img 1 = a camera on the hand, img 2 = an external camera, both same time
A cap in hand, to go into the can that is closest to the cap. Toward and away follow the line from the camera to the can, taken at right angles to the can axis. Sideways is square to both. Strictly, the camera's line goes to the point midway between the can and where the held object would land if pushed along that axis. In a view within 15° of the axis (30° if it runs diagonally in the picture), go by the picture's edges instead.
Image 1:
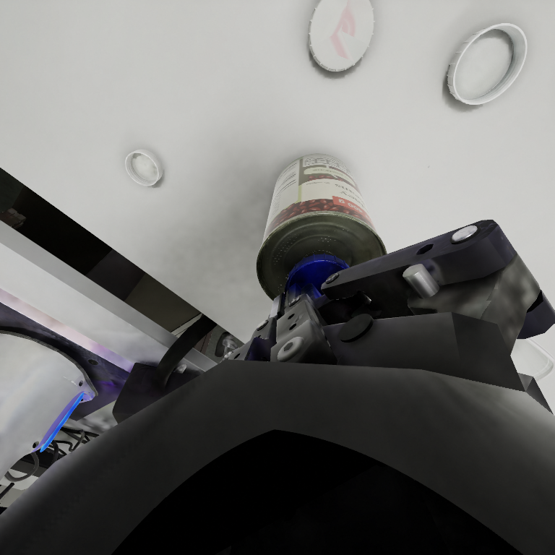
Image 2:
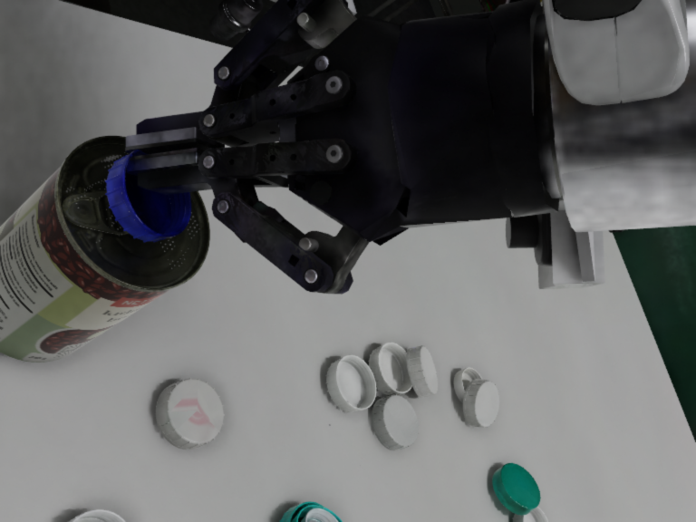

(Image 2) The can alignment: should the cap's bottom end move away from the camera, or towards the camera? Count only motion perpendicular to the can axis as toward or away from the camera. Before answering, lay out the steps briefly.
Image 2: leading end at (139, 199), can at (139, 210)
Image 1: leading end at (320, 285), can at (320, 272)
Let g be the gap along the axis, d the offset away from image 2's camera, and s the offset downward in image 2
s ≈ -3.7 mm
In image 2 it looks 3.2 mm out along the axis: 0.65 g + 0.76 d + 0.01 s = 3.2
In image 1 it looks 7.0 mm out along the axis: 0.62 g - 0.3 d - 0.73 s = 7.0
Solving: g = 6.4 mm, d = -1.2 mm
Answer: Away

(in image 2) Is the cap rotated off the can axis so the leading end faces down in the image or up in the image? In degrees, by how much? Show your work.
Leading end at (139, 199)
10 mm back along its center line: (156, 193)
If it were straight, that would be at (151, 189)
The difference has a component of 5.5 px down in the image
At about 2.4 px/mm, that's 5.5 / 2.4 = 2.3 mm
Its rear end leans asin(2.3 / 10) = 13° that way, so its leading end points up in the image
Answer: Up, 13 degrees

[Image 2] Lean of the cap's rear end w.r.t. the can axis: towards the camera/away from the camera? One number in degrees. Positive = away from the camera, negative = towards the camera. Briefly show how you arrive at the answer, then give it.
Leading end at (139, 199)
10 mm back along its center line: (156, 193)
If it were straight, that would be at (151, 189)
The difference has a component of 1.6 px away from the camera
At about 1.74 px/mm, that's 1.6 / 1.74 = 0.9 mm
Its rear end leans asin(0.9 / 10) = 5° that way, so its leading end points towards the camera
Answer: 5
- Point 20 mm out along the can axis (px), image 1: (322, 296)
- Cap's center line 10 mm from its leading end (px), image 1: (321, 293)
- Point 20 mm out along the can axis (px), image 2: (163, 191)
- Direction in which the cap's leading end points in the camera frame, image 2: [-0.84, 0.24, 0.48]
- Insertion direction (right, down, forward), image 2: [-0.69, 0.37, 0.62]
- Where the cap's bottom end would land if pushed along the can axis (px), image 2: (132, 205)
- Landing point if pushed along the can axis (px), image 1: (320, 277)

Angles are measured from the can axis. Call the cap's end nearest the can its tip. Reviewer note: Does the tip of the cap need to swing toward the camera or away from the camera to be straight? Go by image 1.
The tip needs to swing 14° toward the camera.

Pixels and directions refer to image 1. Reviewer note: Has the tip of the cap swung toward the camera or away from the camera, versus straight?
The tip has swung 14° away from the camera.
